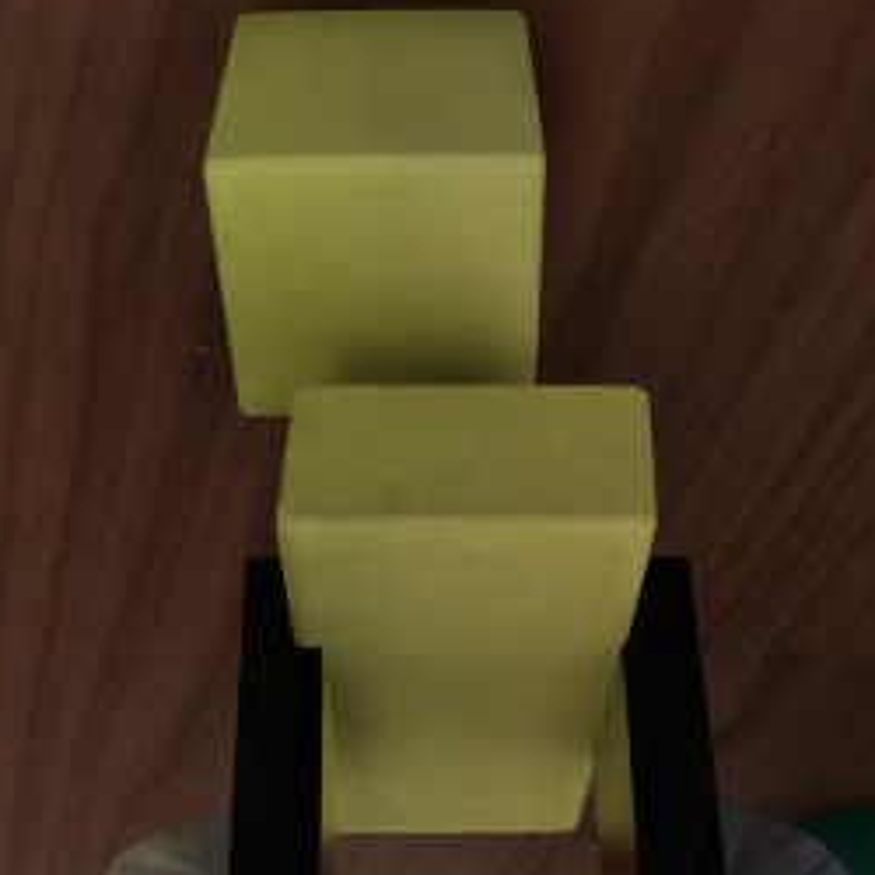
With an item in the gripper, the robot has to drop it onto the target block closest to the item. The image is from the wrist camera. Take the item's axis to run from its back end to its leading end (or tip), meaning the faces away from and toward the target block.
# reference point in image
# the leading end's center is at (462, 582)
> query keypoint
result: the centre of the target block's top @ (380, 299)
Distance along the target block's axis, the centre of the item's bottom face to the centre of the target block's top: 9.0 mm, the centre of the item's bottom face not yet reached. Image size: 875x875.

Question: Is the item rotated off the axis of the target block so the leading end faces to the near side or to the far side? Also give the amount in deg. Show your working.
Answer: Leading end at (462, 582)
10 mm back along its center line: (464, 670)
If it were straight, that would be at (465, 663)
The difference has a component of 7.5 px to the far side
At about 6.25 px/mm, that's 7.5 / 6.25 = 1.2 mm
Its back end leans asin(1.2 / 10) = 7° that way, so its leading end points to the near side
Answer: near side, 7°
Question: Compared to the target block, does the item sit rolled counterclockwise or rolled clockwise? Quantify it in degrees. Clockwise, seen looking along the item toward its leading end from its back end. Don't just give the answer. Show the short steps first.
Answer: Across its leading end, its midline runs from (316, 582) to (606, 581)
Matched to the target block, that would run from (316, 583) to (606, 581)
So it's rolled about 0°
Answer: 0°
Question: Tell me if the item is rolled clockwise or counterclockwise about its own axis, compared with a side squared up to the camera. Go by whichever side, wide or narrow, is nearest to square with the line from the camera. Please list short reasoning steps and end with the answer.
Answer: Across its leading end, its midline runs from (316, 582) to (606, 581)
Square to the camera, that would run from (316, 585) to (607, 578)
So it's rolled about 2° clockwise
Answer: clockwise
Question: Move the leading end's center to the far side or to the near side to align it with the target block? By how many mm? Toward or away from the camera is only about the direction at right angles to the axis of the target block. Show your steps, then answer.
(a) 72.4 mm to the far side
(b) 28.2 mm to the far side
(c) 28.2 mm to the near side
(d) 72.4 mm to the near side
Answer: Leading end at (462, 582), target block at (380, 299)
Gap along the axis ≈ 9.0 mm
Pushed straight on, it lands at (459, 515)
Its miss has a component of 216.1 px to the far side
Scale that way ≈ 7.66 px/mm
Offset = 216.1 / 7.66 = 28.2 mm
Answer: c
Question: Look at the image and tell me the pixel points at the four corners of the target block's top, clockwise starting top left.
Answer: (199, 163), (554, 157), (535, 419), (234, 423)
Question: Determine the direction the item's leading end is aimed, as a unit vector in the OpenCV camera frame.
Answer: [-0.02, -0.85, 0.53]
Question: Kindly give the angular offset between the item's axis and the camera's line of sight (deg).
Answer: 57°
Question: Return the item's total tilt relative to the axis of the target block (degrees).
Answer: 7°
